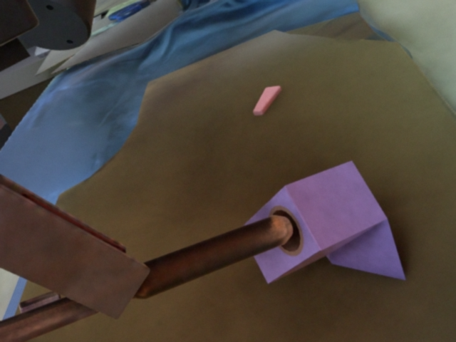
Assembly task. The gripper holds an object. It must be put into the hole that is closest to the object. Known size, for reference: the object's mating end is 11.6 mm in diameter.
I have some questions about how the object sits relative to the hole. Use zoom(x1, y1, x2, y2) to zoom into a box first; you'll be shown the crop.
zoom(170, 90, 360, 280)
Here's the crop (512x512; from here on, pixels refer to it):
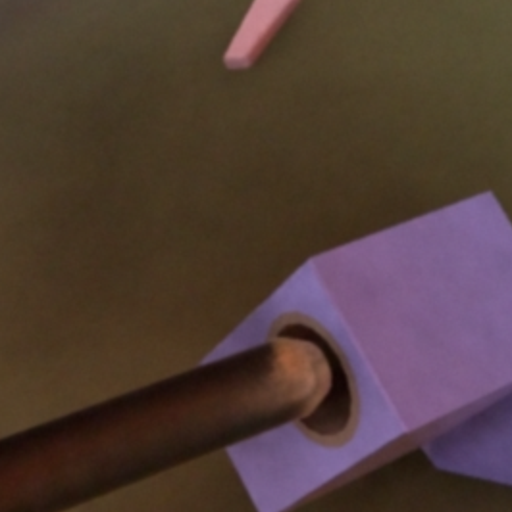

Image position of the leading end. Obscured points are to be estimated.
[315, 367]

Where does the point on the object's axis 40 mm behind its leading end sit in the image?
[62, 464]

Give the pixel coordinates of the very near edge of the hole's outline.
[343, 366]

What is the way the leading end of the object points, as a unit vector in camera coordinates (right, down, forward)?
[0.86, -0.26, 0.44]

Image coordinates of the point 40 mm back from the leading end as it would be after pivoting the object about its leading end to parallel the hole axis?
[74, 470]

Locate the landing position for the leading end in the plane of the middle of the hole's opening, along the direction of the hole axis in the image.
[332, 360]

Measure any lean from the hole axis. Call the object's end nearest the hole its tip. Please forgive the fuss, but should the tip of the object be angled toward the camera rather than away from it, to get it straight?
No

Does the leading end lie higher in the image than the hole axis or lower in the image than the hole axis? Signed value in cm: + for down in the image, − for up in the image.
-0.13

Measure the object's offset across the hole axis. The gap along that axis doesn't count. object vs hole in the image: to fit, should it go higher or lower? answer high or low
low

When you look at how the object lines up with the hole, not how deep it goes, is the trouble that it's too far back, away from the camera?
No

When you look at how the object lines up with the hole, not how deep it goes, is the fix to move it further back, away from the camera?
Yes

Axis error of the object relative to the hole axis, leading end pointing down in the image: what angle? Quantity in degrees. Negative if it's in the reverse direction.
2

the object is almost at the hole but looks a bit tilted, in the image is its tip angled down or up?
its tip is angled down.

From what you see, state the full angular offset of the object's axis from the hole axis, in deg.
5°
